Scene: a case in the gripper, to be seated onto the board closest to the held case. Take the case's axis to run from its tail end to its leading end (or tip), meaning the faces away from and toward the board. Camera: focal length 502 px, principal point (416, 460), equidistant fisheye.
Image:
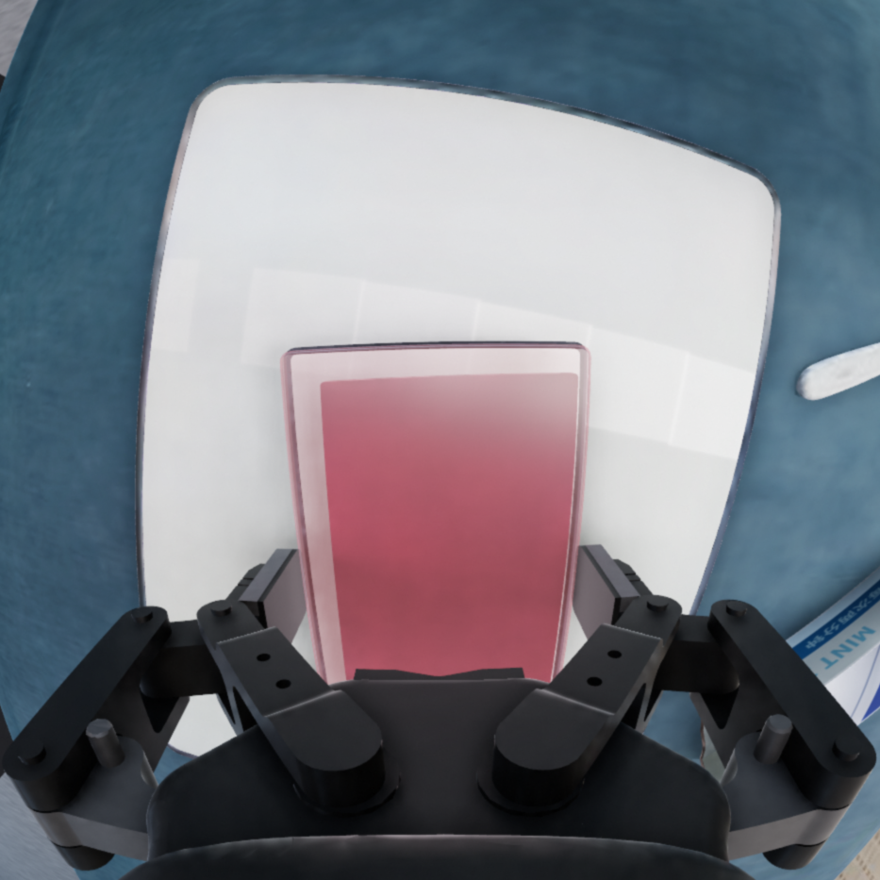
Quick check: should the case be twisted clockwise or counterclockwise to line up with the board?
clockwise
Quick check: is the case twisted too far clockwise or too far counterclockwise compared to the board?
counterclockwise
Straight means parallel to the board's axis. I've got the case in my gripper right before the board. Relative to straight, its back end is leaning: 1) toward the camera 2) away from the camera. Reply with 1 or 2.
2
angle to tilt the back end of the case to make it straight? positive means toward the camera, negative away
+3°
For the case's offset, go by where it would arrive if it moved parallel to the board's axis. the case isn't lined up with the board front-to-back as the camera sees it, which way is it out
back, away from the camera
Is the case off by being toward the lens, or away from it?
Away from the lens, 12.5 mm.
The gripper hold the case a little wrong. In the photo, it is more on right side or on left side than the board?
Right side
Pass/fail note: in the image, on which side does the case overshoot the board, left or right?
Right
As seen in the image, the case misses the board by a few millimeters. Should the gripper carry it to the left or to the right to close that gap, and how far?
To the left, 2.6 mm
